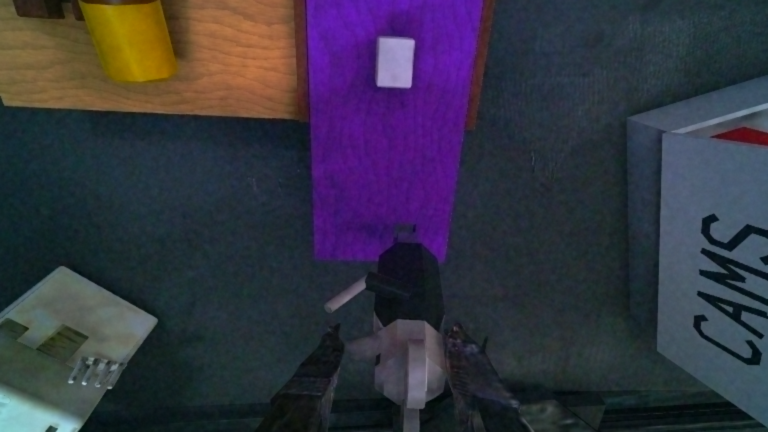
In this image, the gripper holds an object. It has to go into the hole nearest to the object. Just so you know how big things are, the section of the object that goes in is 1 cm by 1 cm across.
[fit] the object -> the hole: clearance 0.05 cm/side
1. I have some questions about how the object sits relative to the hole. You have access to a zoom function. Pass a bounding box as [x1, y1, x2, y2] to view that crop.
[360, 200, 460, 300]
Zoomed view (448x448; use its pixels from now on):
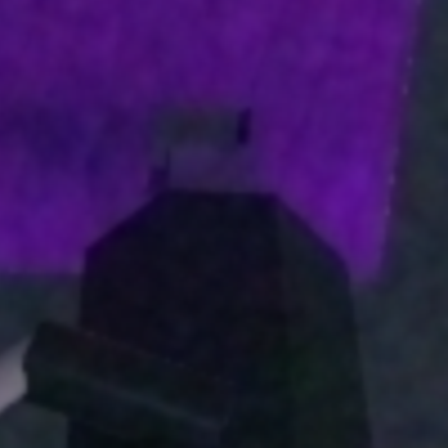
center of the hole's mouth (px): (196, 151)
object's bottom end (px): (209, 168)
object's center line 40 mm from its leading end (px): (214, 402)
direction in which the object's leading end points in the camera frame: [0.04, -0.49, 0.87]
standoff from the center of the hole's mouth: 12.2 mm
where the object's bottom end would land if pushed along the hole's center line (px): (200, 118)
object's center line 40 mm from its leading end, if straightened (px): (248, 384)

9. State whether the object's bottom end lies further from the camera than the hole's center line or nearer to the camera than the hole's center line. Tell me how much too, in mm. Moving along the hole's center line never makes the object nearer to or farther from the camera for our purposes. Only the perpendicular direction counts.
nearer, 4.5 mm

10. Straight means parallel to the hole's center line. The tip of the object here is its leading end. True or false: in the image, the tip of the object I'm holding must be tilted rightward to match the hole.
False

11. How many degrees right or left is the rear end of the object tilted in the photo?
5° left.

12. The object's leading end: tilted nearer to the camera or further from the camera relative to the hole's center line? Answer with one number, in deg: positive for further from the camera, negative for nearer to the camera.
-2

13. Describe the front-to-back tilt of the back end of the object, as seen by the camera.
Leaning away from the camera
